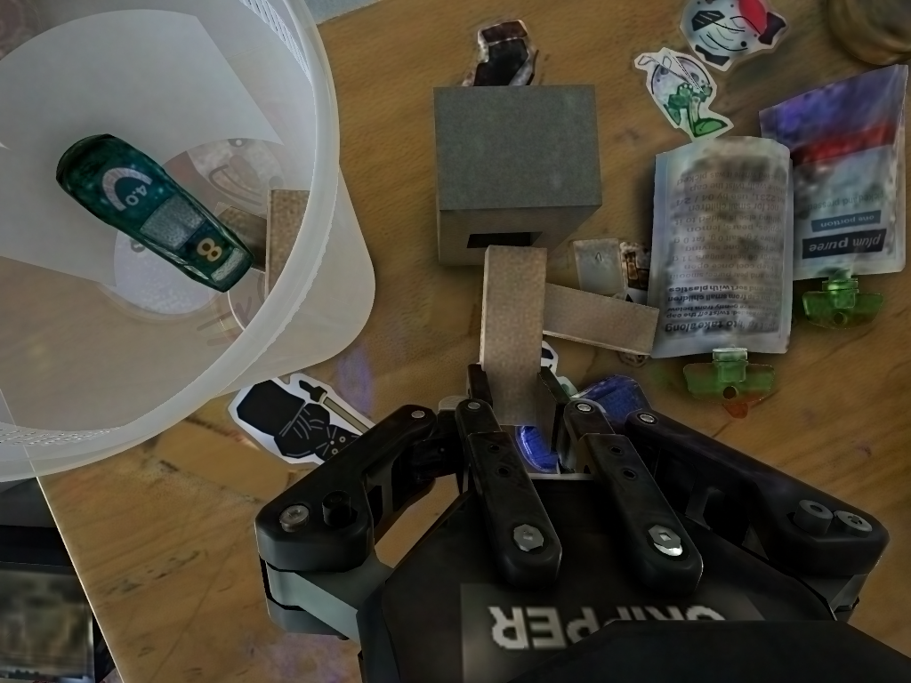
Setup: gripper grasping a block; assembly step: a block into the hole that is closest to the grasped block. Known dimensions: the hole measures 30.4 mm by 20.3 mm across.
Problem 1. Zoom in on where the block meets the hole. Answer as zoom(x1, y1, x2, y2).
zoom(360, 190, 650, 480)
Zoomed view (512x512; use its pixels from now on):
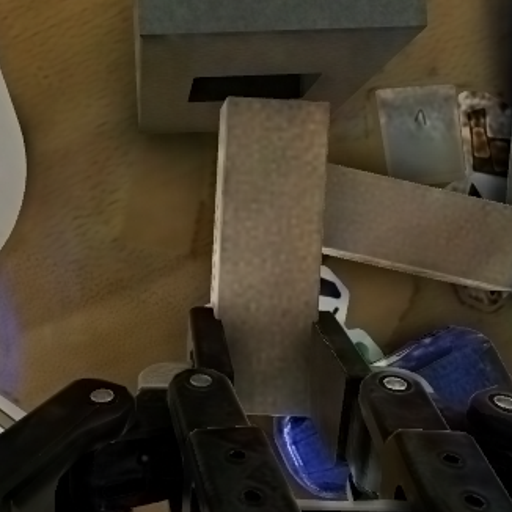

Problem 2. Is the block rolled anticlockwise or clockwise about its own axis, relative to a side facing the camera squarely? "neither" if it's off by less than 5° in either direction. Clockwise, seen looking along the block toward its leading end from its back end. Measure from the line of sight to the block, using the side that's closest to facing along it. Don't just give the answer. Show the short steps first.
Across its leading end, its midline runs from (223, 102) to (322, 107)
Square to the camera, that would run from (223, 103) to (324, 105)
So it's rolled about 10° clockwise
Final answer: clockwise

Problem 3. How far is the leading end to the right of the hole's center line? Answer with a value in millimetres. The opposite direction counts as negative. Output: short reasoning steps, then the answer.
Leading end at (273, 104), hole at (251, 88)
Gap along the axis ≈ 4.7 mm
Pushed straight in, it lands at (272, 86)
Its miss has a component of 20.9 px to the right
Scale that way ≈ 4.09 px/mm
Offset = 20.9 / 4.09 = 5.1 mm
Final answer: +5.1

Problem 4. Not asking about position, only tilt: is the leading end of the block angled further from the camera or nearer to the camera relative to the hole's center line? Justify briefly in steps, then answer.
If it were straight, the block would be seen about 75° from end-on
It's seen about 78° from end-on
Its back end leans 78 - 75 = 3° further from the camera, so its leading end points nearer to the camera
Final answer: nearer

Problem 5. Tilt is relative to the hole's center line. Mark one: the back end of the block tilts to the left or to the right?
left

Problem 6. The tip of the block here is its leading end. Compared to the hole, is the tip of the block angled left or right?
Right.
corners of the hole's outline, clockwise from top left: (193, 77), (323, 72), (301, 98), (187, 102)
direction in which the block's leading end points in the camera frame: [0.05, -1.00, -0.04]
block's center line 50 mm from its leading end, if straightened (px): (284, 307)
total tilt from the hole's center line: 7°
